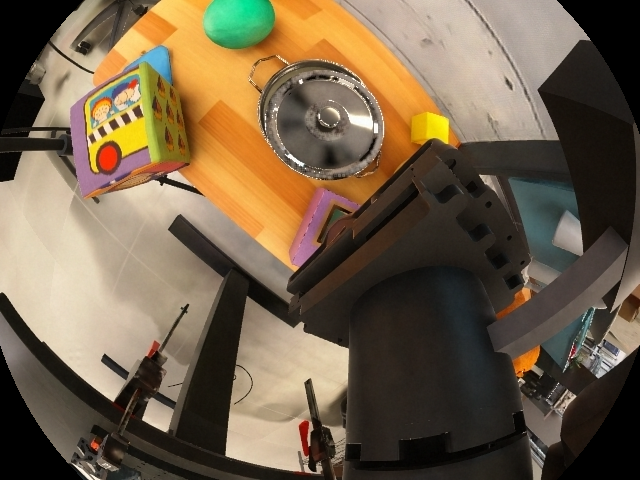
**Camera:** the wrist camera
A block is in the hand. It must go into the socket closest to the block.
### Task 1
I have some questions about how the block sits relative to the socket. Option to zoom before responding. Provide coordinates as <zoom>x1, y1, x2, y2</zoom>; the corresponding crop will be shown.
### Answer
<zoom>280, 190, 390, 300</zoom>
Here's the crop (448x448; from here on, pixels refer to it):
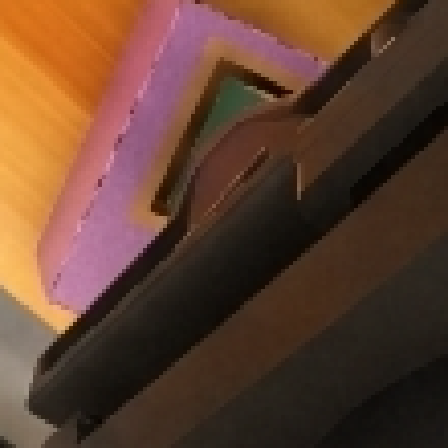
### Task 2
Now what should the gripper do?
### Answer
It's lined up and straight, so guide it straight in.
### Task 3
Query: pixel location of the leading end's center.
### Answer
x=257, y=165
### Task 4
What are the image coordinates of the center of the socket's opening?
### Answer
x=256, y=165
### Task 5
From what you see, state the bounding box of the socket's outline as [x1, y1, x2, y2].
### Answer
[147, 56, 360, 267]
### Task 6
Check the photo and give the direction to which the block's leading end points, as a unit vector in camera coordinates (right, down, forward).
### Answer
[-0.19, -0.28, 0.94]
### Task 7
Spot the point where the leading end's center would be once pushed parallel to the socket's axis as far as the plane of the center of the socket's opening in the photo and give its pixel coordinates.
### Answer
x=256, y=164
